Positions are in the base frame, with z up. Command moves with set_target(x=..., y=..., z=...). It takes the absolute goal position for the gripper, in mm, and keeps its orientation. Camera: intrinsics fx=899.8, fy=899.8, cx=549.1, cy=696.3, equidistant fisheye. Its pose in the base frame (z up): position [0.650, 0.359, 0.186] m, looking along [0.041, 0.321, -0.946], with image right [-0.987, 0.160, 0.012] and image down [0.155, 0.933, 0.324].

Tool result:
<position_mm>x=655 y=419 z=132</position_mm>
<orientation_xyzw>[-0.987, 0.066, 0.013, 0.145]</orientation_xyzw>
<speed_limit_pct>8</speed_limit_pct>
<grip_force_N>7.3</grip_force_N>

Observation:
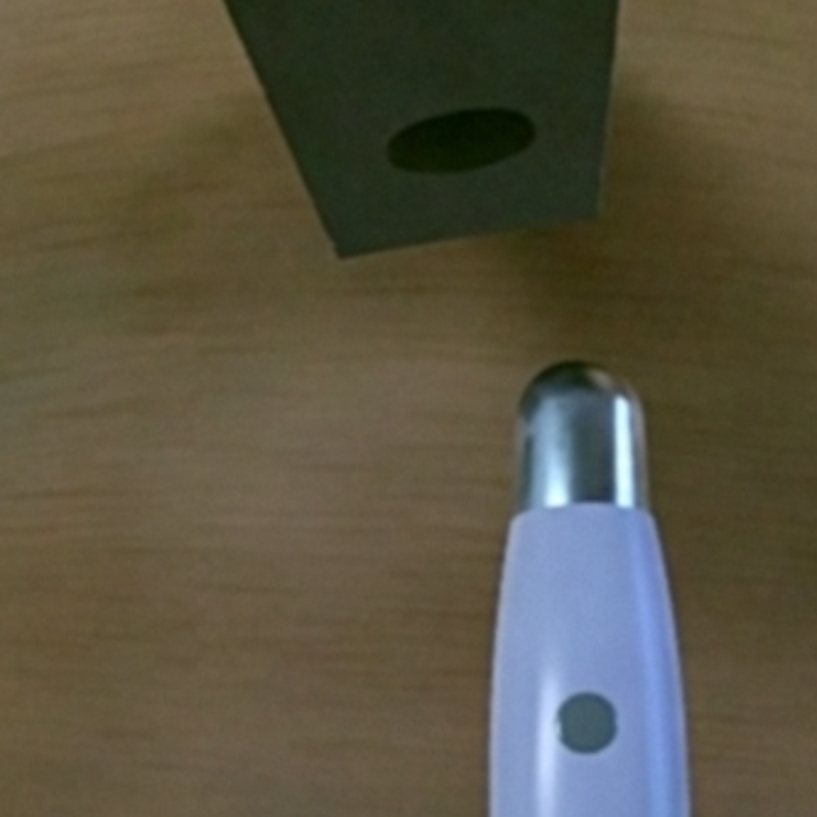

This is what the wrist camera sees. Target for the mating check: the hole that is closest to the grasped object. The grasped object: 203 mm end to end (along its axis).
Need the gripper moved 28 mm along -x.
set_target(x=627, y=419, z=132)
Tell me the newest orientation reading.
[-0.987, 0.066, 0.013, 0.145]
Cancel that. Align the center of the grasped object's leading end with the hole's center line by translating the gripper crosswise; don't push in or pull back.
set_target(x=663, y=421, z=128)
